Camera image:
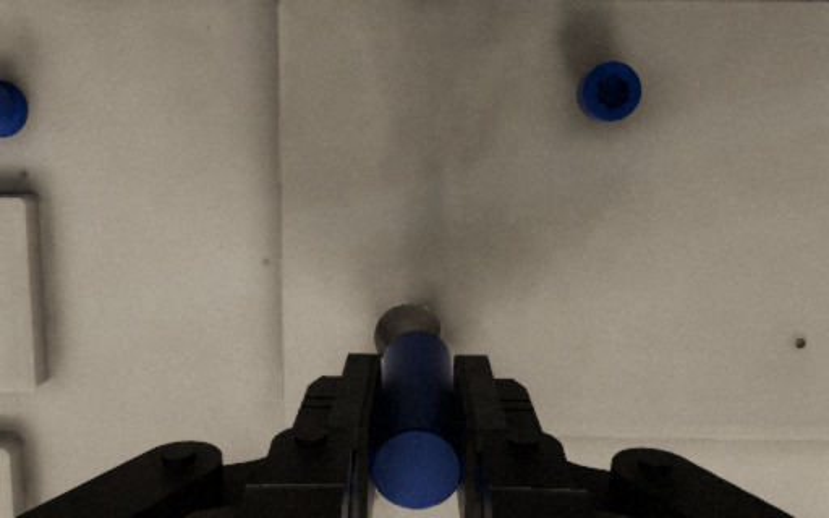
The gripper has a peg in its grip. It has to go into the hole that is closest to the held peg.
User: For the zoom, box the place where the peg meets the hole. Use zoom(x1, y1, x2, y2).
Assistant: zoom(330, 250, 560, 480)
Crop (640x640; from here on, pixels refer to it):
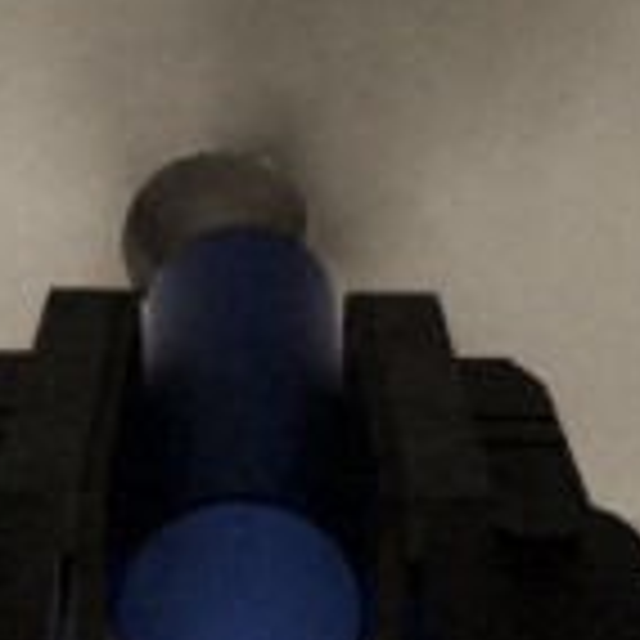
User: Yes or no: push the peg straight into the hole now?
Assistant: No. Swing the peg's tail end 7 deg toward the top of the picture, pivoting on its leading end. Shift the peg 2 mm left and 4 mm toward the top of the picture. Then push it straight in.
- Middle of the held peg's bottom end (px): (241, 311)
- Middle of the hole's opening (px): (218, 242)
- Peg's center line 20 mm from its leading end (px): (241, 412)
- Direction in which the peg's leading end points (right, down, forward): [0.01, -0.26, 0.97]
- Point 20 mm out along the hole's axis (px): (214, 304)
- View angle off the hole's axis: 14 deg
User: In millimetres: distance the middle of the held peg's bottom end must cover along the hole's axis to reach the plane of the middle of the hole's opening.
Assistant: Hard to tell when looking along the axis: roughly 3 to 23 mm. A side view would help.
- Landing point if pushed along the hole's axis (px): (242, 287)
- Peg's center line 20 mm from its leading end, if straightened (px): (240, 383)
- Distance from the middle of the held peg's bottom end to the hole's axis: 5 mm
